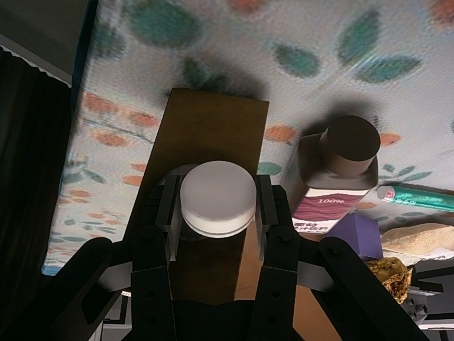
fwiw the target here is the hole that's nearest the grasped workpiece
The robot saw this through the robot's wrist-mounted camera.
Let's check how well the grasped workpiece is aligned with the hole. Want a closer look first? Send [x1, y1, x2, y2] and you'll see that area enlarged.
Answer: [130, 130, 340, 340]
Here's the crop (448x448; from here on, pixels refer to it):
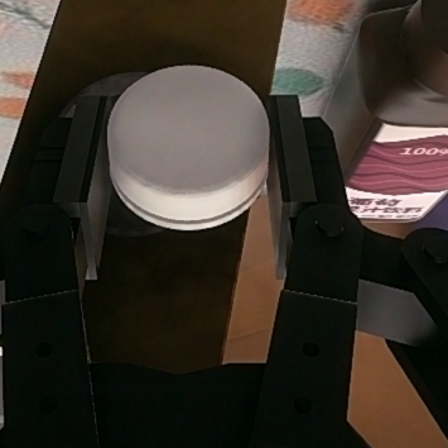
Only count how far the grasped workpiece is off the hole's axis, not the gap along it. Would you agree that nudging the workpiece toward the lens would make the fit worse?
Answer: Yes
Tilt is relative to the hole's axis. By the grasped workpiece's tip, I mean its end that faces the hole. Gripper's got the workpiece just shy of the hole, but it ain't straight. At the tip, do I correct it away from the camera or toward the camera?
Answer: Away
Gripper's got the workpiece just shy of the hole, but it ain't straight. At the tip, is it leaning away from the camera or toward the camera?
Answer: Toward
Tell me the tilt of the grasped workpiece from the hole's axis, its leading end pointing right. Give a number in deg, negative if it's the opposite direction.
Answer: -1.7
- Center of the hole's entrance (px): (134, 150)
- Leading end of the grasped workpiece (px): (189, 160)
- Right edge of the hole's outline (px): (214, 138)
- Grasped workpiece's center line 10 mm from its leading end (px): (188, 135)
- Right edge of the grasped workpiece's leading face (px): (267, 149)
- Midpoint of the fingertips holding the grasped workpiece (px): (188, 141)
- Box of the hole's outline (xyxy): [53, 77, 215, 229]
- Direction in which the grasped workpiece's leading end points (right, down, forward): [0.00, 0.64, 0.77]
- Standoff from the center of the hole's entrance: 7.0 mm
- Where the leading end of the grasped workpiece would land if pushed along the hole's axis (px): (189, 169)
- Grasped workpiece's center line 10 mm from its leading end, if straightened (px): (188, 144)
